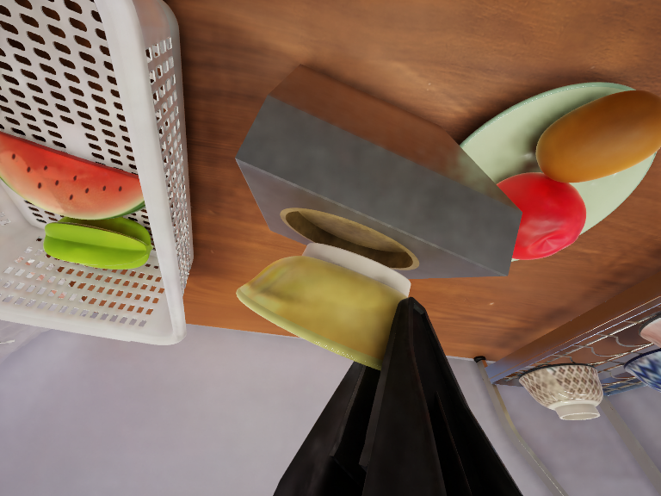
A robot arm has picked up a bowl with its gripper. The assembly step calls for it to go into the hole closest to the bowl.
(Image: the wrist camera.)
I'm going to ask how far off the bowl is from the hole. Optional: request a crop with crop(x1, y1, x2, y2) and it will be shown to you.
crop(250, 70, 540, 360)
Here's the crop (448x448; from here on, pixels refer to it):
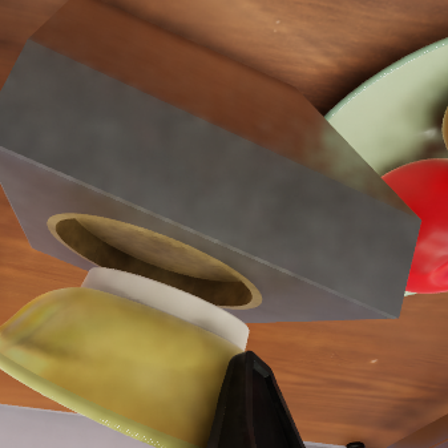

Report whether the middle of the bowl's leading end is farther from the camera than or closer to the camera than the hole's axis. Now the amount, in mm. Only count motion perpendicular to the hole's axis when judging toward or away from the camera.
Hard to tell from this view: probably between 15.0 mm closer and 4.0 mm closer. I'd look again from closer, or from another side.

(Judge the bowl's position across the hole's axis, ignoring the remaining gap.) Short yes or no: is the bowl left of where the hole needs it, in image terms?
No

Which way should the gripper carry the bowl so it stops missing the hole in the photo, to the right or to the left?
It should carry it to the left.
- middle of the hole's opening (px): [149, 268]
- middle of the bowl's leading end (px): [166, 301]
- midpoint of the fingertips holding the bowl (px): [255, 388]
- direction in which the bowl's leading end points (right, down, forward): [0.37, -0.91, 0.18]
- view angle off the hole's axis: 77°

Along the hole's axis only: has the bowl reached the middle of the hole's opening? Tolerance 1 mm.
no
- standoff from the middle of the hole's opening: 12.2 mm
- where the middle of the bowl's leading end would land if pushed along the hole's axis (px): [176, 274]
